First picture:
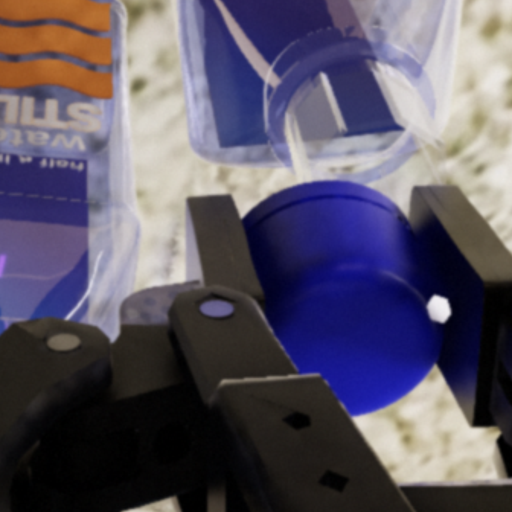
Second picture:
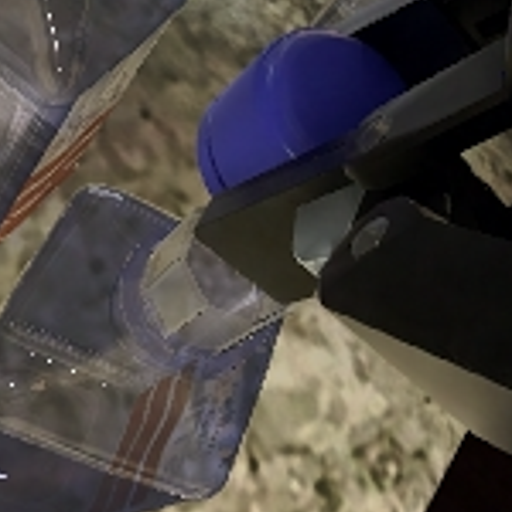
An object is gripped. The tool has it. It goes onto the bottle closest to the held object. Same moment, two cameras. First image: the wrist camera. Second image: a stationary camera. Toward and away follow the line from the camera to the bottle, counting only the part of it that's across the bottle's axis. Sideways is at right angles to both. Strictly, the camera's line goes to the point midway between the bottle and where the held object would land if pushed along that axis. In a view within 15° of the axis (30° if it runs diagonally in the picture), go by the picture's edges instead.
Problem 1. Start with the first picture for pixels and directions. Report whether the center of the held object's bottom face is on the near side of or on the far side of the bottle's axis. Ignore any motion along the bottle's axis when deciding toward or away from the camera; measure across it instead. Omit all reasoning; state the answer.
far side
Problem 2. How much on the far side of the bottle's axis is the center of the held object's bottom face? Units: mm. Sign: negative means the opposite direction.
1.2
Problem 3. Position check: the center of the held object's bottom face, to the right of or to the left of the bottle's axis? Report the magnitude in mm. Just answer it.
left, 13.1 mm
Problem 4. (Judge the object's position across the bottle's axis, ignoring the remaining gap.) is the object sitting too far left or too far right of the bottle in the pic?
too far left
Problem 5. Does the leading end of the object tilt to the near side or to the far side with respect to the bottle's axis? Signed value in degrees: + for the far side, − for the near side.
1.8
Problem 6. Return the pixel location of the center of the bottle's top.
[375, 181]
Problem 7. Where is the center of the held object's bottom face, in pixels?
[318, 260]
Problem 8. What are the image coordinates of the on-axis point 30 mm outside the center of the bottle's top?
[420, 295]
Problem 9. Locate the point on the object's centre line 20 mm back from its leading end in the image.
[341, 342]
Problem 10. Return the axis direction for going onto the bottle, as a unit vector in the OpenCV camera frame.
[-0.05, -0.58, 0.81]
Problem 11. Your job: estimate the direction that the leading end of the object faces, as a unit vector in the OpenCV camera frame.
[-0.04, -0.55, 0.83]
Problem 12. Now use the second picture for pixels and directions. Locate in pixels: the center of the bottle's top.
[248, 259]
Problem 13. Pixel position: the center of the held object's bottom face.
[281, 162]
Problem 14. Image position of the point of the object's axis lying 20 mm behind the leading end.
[343, 112]
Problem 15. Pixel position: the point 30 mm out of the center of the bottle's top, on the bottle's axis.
[330, 196]
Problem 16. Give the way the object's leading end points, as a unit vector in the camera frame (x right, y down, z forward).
[-0.61, 0.39, 0.69]
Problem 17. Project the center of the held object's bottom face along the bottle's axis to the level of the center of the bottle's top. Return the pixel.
[247, 193]
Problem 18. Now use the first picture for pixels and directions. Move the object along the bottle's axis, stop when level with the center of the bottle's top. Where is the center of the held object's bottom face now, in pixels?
[304, 210]
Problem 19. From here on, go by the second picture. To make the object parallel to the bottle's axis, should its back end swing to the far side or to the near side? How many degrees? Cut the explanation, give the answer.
near side, 1.0°
